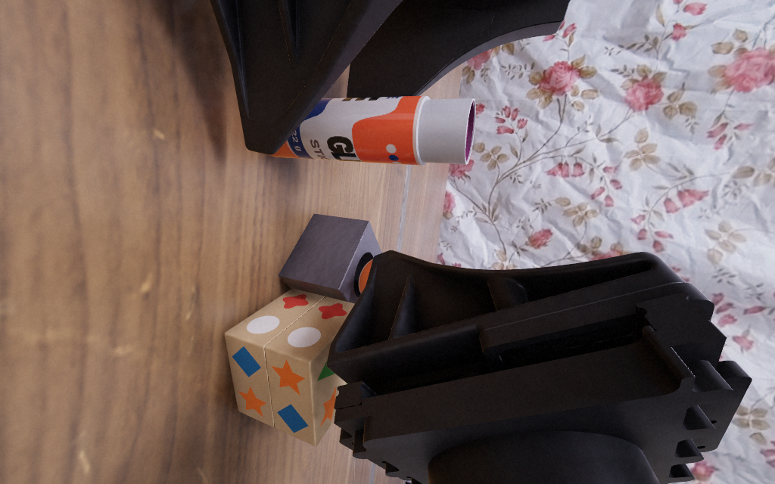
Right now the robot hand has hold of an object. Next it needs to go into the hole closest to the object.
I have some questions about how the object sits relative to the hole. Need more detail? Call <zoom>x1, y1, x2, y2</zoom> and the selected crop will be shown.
<zoom>330, 230, 430, 330</zoom>
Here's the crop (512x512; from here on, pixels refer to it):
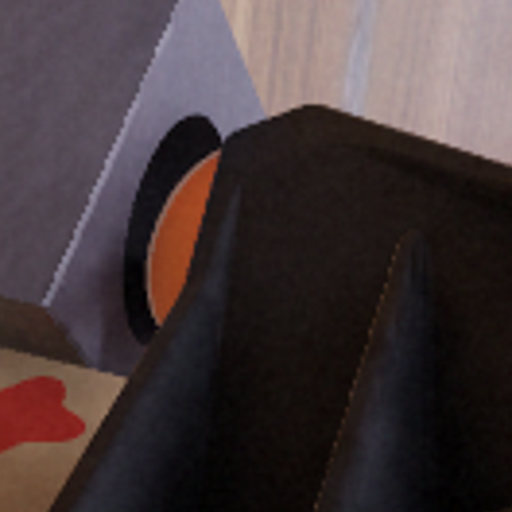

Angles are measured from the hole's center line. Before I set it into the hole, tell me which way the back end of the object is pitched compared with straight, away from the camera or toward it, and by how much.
Toward the camera by 27.7°

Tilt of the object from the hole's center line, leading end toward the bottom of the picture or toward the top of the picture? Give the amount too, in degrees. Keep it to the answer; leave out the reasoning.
up, 7.9°

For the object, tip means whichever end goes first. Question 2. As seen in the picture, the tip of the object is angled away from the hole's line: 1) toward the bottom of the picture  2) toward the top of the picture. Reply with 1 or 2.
2
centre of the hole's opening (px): (178, 231)
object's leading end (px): (240, 251)
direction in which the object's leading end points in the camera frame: [-0.64, -0.17, 0.75]
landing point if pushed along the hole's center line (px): (177, 238)
